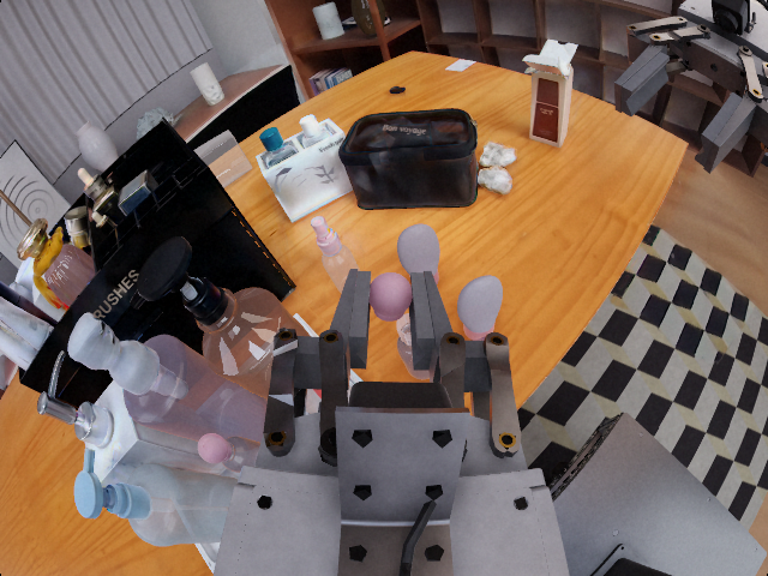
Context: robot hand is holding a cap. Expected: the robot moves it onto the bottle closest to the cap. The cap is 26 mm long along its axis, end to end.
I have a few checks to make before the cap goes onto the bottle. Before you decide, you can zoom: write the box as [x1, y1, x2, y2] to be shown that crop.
[320, 280, 450, 410]
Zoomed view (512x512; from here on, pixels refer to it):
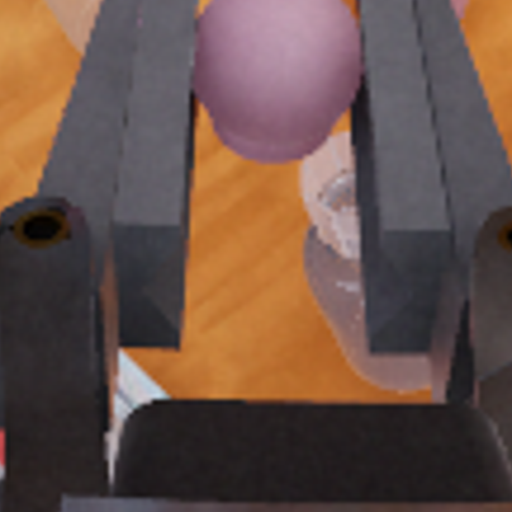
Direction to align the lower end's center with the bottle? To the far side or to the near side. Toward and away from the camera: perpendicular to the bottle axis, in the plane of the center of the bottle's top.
far side
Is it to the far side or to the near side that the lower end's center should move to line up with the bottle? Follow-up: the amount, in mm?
far side, 8.9 mm
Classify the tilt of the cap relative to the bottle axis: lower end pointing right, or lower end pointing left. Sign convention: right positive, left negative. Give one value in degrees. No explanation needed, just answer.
-16
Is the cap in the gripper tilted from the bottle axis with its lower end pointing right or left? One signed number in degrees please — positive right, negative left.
-16
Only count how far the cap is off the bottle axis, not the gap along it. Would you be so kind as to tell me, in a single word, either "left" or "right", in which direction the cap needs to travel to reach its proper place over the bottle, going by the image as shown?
right
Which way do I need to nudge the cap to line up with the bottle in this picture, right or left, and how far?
Right, 7.8 mm
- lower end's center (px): (272, 113)
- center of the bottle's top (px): (346, 172)
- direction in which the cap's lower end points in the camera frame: [-0.03, 0.66, 0.75]
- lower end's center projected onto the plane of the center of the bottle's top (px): (322, 227)
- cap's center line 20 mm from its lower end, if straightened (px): (242, 44)
